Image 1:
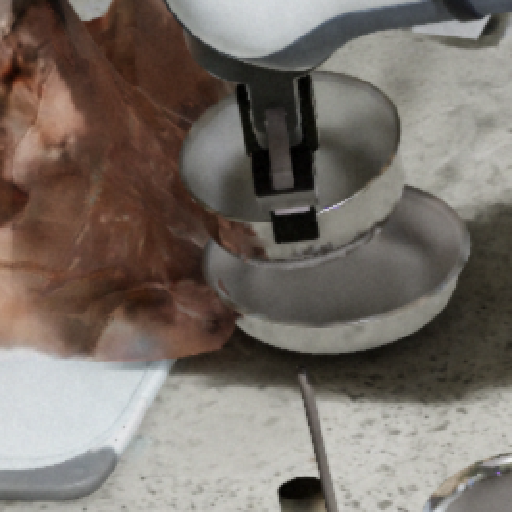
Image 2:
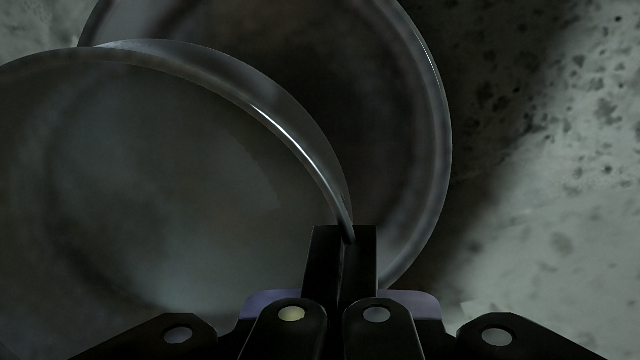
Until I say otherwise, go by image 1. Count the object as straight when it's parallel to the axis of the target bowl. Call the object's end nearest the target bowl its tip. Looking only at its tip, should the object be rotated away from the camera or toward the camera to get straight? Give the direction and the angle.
Toward the camera, 8°
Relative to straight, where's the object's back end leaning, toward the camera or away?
It's leaning toward the camera.
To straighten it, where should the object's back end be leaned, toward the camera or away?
It should be leaned away from the camera.
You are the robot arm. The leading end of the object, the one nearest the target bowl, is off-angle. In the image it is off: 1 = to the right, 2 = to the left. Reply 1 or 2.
1
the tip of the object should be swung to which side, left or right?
left
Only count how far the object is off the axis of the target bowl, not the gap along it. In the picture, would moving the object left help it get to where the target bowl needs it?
No
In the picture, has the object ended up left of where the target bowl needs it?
Yes
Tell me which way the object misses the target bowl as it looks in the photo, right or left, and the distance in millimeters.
Left, 11.8 millimeters
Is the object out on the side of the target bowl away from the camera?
Yes
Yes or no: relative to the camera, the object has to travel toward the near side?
Yes
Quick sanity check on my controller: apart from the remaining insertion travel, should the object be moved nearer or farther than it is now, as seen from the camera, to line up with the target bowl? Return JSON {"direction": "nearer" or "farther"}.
{"direction": "nearer"}
